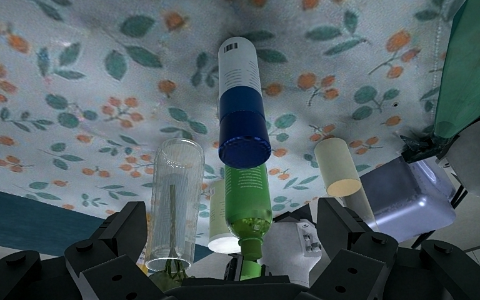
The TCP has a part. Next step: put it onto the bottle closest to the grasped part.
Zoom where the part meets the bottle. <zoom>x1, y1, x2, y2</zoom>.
<zoom>210, 200, 310, 300</zoom>
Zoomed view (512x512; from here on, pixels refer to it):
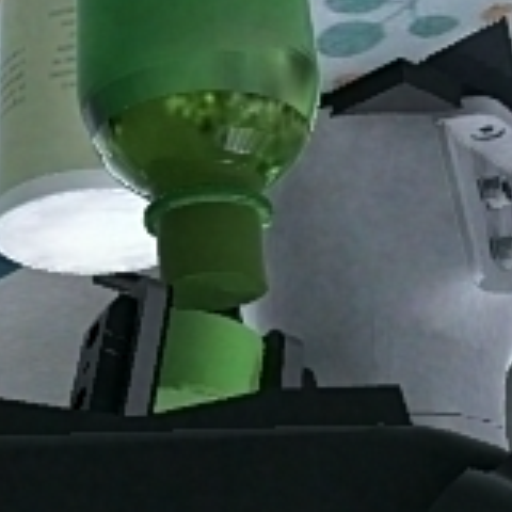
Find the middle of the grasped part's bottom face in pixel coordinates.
(203, 334)
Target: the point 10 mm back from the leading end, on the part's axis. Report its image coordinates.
(196, 376)
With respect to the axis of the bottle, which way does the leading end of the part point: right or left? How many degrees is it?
13° right
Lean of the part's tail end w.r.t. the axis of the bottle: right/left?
Left
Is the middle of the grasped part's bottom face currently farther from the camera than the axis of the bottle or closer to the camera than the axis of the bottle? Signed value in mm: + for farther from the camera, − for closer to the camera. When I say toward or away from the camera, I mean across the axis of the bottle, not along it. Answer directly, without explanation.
5.4
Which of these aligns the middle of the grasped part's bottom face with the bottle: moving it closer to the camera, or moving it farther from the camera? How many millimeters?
5.4 mm closer
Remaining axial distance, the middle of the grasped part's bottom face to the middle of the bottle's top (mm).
8.1 mm
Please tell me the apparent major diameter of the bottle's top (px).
108
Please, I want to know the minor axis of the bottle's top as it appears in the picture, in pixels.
38
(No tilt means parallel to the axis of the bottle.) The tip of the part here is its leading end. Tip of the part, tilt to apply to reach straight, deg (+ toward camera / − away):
3°
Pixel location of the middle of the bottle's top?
(213, 291)
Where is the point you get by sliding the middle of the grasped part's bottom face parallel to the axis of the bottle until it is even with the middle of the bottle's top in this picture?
(201, 300)
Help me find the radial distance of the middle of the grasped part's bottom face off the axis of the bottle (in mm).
6.2
